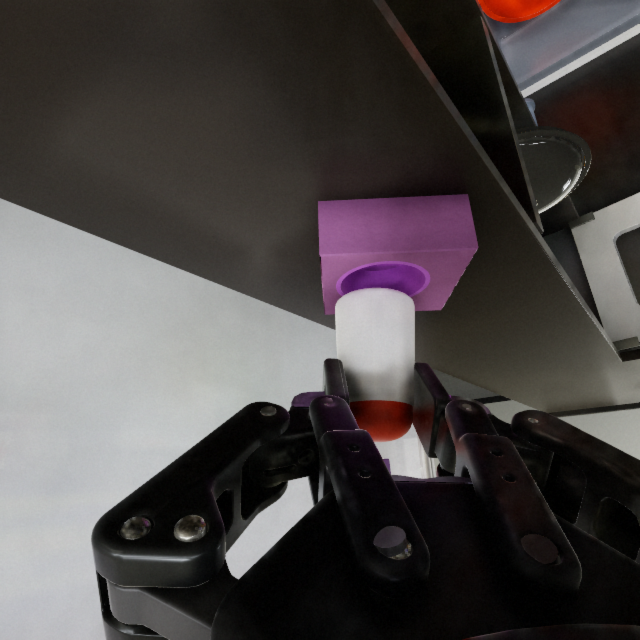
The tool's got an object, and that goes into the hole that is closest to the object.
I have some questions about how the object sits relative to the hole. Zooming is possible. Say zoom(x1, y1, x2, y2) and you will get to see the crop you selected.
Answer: zoom(300, 220, 560, 480)
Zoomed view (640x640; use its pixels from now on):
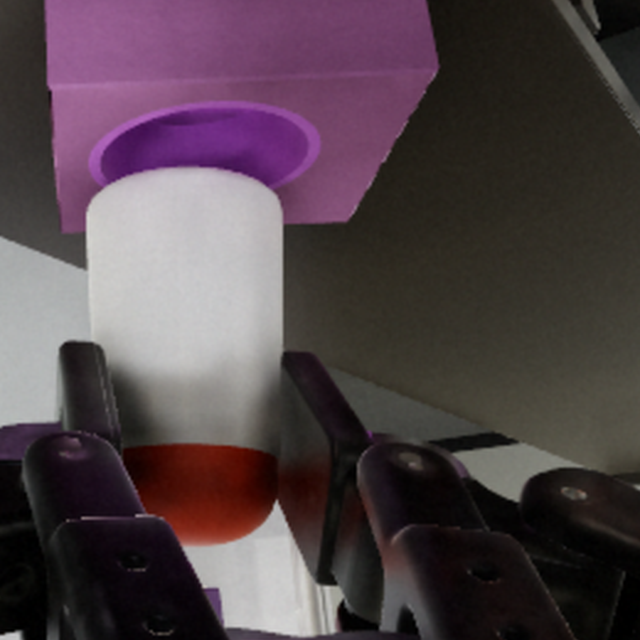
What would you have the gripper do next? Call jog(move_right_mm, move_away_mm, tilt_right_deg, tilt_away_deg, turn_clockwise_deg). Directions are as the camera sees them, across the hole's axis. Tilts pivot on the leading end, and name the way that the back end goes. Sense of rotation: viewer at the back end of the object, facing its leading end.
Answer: jog(4.2, -10.4, 3, 0, 0)
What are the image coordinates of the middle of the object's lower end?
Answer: (182, 204)
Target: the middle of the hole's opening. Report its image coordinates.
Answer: (203, 159)
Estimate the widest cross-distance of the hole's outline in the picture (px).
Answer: 210
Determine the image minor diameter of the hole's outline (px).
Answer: 92
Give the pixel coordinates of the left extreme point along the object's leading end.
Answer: (88, 208)
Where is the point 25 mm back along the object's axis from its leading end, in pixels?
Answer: (185, 339)
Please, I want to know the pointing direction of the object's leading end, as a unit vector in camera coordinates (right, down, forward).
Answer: [0.03, -0.93, 0.37]
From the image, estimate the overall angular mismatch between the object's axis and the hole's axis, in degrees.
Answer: 3
